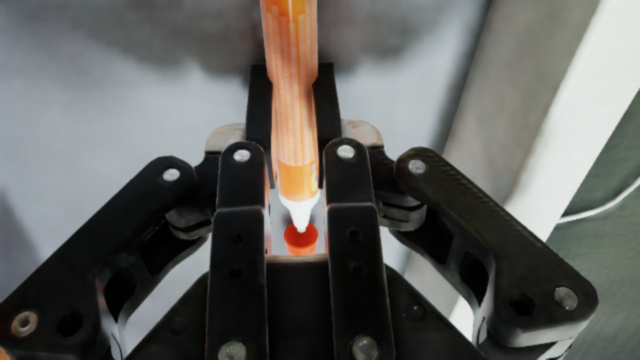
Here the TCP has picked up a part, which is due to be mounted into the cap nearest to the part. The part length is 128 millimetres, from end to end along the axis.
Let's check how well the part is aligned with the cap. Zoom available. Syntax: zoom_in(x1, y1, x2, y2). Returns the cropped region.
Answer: zoom_in(260, 160, 360, 260)
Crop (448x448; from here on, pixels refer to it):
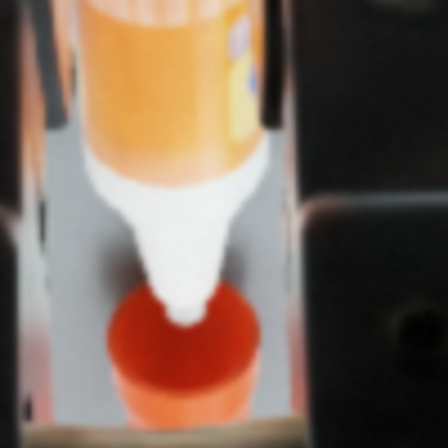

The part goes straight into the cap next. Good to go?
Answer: Yes. It's lined up and straight, so slide it straight in.

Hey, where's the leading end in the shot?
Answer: [185, 314]

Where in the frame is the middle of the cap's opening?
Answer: [183, 334]

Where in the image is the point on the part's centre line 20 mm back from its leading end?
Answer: [178, 179]

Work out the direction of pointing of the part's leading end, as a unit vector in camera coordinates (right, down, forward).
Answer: [0.01, 0.66, 0.75]

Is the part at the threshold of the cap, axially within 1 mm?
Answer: Yes

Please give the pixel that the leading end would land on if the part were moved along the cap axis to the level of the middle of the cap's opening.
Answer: [186, 318]
